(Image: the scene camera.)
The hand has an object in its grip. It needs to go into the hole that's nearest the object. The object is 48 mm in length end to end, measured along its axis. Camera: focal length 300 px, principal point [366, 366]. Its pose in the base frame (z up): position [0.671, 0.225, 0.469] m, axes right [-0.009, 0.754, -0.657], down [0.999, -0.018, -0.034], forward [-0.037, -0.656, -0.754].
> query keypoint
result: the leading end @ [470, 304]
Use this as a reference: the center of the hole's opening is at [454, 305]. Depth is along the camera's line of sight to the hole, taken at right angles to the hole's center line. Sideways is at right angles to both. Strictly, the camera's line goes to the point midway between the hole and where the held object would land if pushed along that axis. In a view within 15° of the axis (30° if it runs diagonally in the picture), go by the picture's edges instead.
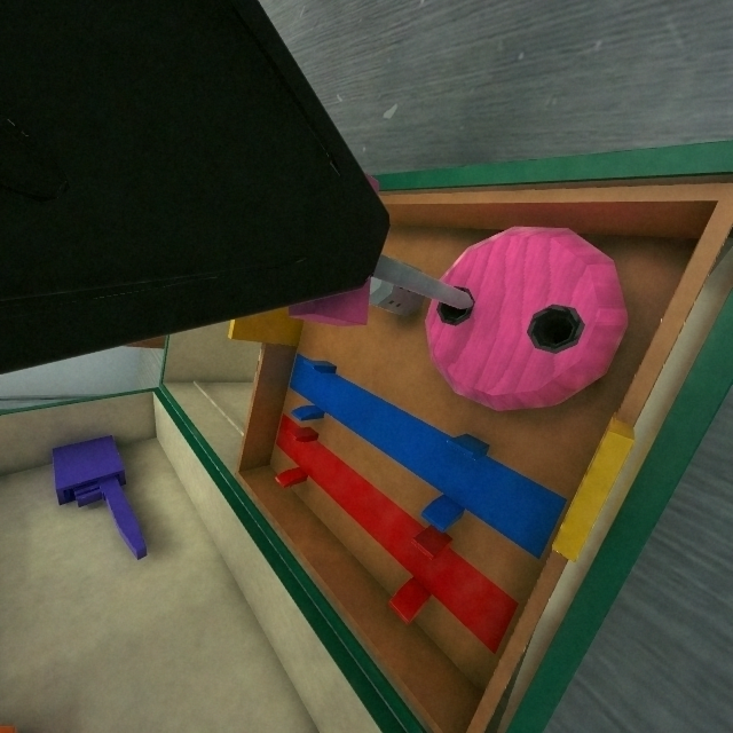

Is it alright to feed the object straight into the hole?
Not yet. Tilt the object's tail end 4.5 degrees closer to the camera, pivoting on its leading end. Move the object 2.0 mm down in the image and 4.5 mm farther from the camera. Then slide it straight in.
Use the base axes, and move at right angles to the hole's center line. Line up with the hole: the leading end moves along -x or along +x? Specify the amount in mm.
0.6 mm -x
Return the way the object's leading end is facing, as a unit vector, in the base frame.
[0.02, 0.08, -1.00]
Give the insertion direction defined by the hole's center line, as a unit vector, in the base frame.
[0.00, 0.00, -1.00]
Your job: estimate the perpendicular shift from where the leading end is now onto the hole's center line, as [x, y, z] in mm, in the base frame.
[-0.6, -4.8, 0.0]
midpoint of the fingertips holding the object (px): [335, 294]
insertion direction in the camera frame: [0.66, 0.03, 0.75]
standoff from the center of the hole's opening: 1.7 mm
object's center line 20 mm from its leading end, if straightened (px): [430, 284]
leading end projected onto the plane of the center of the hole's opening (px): [472, 305]
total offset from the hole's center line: 4.9 mm
